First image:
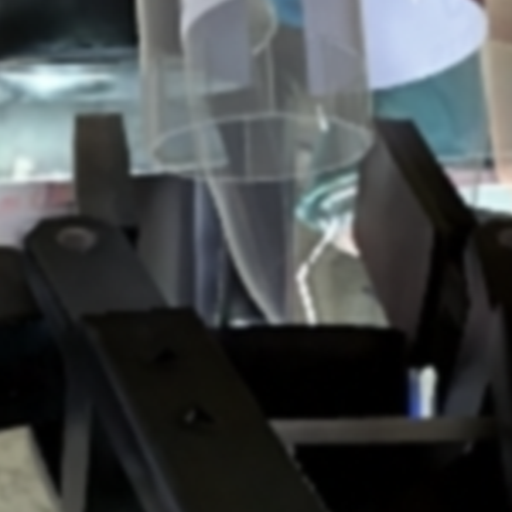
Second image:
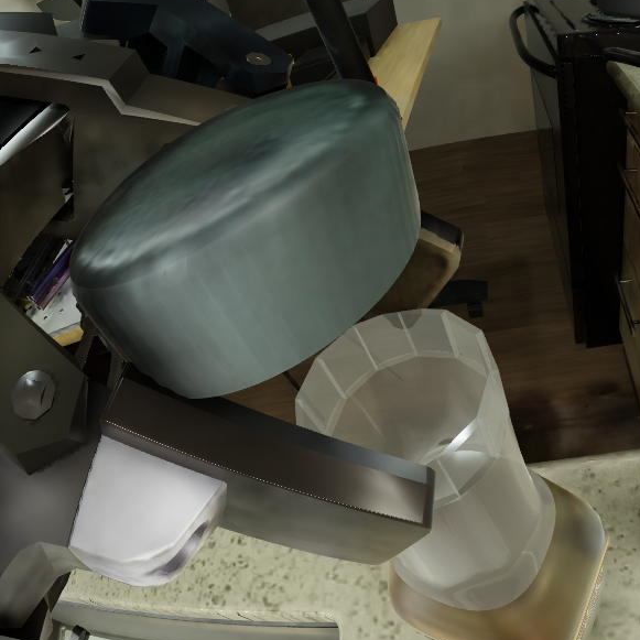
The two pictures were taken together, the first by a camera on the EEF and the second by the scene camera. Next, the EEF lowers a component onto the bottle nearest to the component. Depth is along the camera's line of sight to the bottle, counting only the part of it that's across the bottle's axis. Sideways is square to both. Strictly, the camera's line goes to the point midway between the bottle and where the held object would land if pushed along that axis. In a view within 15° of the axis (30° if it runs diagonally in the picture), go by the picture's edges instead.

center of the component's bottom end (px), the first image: (261, 339)
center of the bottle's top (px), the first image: (259, 150)
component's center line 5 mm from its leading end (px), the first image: (261, 375)
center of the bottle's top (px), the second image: (389, 385)
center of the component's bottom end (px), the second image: (263, 262)
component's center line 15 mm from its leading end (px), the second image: (213, 159)
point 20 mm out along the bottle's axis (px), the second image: (343, 295)
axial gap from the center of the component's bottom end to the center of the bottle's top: 29.2 mm
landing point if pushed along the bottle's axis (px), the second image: (347, 400)
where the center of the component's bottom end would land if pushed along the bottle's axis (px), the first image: (253, 136)

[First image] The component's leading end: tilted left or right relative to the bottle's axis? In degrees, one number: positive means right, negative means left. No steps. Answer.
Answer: 1

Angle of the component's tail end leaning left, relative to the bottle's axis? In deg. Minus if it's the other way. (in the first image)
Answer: 1

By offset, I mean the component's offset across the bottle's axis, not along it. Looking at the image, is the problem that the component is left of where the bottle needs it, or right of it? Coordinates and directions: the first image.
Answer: It's left of it.

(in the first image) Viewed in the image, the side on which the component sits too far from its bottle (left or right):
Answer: Left

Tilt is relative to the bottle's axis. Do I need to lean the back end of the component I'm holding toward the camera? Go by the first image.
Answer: Yes.

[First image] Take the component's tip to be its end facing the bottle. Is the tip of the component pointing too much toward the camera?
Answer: Yes

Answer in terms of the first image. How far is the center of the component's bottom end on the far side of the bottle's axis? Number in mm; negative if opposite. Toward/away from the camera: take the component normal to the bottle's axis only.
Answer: -7.4

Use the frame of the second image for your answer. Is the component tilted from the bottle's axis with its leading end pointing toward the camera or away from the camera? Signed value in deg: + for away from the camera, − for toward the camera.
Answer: 2

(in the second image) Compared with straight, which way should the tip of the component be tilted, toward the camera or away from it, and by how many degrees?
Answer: Toward the camera, 2°
